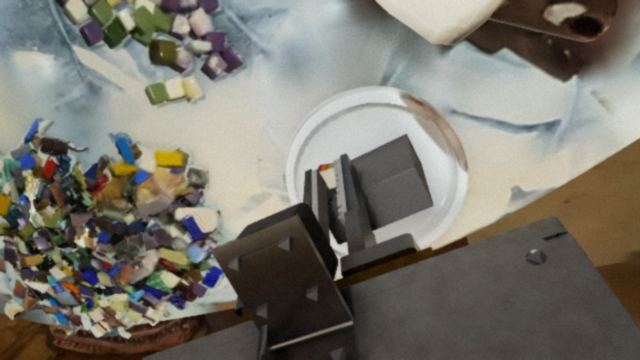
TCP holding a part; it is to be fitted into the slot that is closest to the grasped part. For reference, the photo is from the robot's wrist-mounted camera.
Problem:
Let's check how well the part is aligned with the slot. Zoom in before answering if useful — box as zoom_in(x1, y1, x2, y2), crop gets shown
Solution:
zoom_in(300, 130, 400, 230)
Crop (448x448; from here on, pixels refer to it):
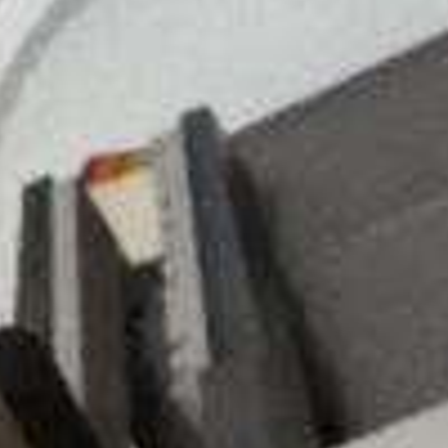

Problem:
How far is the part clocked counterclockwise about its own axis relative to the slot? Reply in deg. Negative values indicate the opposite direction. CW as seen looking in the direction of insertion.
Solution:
-23

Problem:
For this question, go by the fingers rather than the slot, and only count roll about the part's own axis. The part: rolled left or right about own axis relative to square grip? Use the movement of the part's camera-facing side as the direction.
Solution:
Left

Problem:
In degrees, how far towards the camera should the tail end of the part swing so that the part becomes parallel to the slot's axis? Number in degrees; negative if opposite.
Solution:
-17

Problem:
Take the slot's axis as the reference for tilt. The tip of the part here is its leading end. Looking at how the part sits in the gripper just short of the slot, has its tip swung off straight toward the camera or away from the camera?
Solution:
Its tip has swung 17° away from the camera.
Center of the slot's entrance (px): x=172, y=296
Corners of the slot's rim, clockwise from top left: x=129, y=309, x=220, y=267, x=217, y=283, x=124, y=325
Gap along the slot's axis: 4 mm
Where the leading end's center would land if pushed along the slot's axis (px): x=191, y=278
